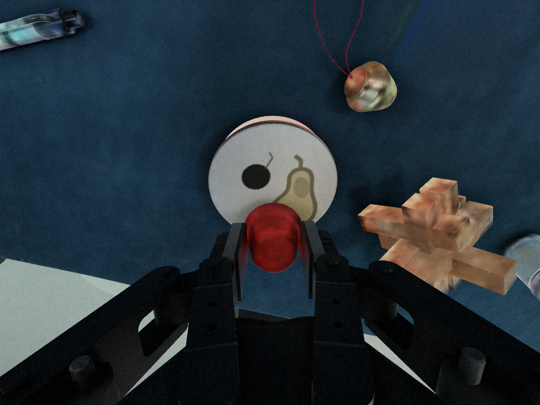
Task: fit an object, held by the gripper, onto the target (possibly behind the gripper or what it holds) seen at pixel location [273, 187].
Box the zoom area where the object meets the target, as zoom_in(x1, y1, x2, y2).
zoom_in(170, 40, 440, 310)
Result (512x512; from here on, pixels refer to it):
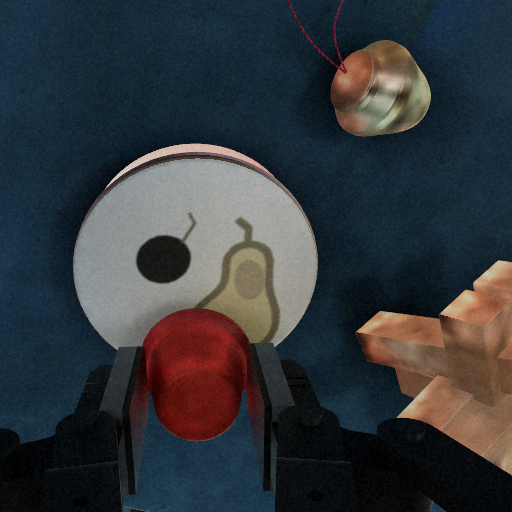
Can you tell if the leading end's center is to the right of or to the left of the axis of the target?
left
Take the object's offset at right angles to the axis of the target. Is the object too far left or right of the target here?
left
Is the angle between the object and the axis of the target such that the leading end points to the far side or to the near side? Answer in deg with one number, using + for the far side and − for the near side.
11
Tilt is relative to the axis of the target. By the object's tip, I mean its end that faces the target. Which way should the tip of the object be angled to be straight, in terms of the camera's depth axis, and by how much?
Toward the camera, 11°
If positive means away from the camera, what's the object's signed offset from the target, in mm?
+21.9 mm
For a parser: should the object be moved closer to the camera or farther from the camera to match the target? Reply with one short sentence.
It should be moved closer to the camera.
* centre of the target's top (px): (195, 279)
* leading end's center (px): (196, 361)
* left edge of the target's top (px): (74, 286)
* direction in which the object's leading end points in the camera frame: [0.00, -0.34, 0.94]
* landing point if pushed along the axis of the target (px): (195, 341)
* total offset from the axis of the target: 21.9 mm
